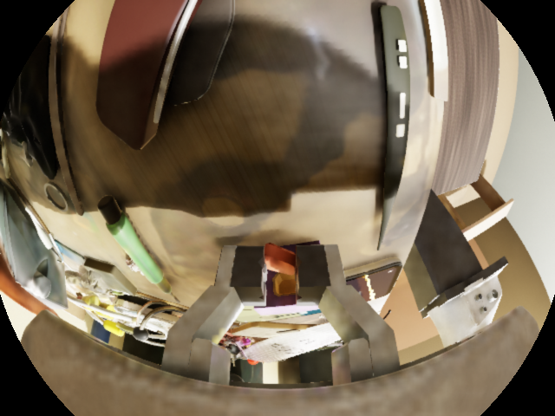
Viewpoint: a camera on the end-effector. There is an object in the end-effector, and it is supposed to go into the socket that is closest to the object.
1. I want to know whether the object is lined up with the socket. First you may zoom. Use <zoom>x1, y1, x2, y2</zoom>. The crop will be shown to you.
<zoom>250, 230, 350, 330</zoom>
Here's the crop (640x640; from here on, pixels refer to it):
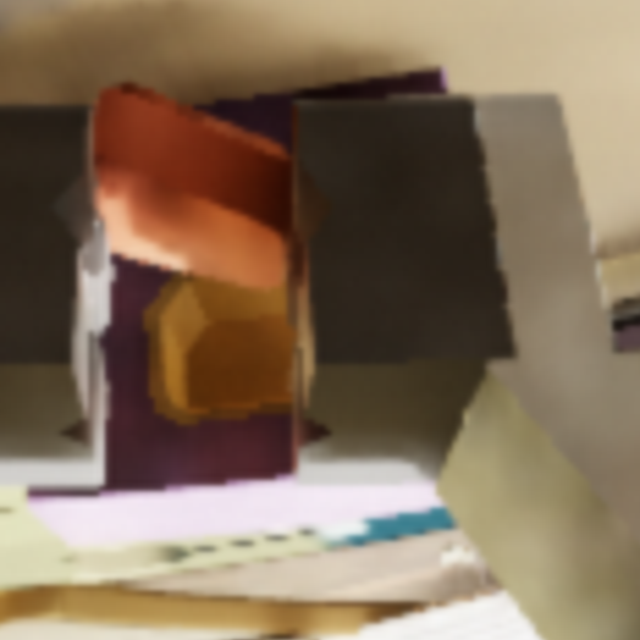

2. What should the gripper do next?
Swing the object's tail end 5 deg left and 5 deg away from the camera, pivoting on its leading end. Twist it 20 deg counterclockwise, as seen from its tail end. Move the object 0.3 cm right. Then slide it straight in.

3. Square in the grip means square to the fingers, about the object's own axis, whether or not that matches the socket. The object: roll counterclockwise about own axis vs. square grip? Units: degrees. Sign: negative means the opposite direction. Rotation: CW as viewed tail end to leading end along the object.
-18

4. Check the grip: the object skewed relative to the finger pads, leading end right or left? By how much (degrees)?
Right, 3 deg

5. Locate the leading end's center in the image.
(201, 239)

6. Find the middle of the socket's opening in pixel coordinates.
(282, 333)

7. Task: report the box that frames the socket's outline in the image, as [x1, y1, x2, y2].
[161, 256, 407, 411]

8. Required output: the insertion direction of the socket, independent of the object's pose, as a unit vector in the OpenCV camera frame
[0.20, 0.69, 0.69]

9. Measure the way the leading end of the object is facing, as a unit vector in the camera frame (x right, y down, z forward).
[0.09, 0.66, 0.74]

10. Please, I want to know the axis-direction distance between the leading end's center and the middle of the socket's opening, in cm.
1.7 cm

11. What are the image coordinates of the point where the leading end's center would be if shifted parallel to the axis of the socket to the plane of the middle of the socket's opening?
(243, 341)
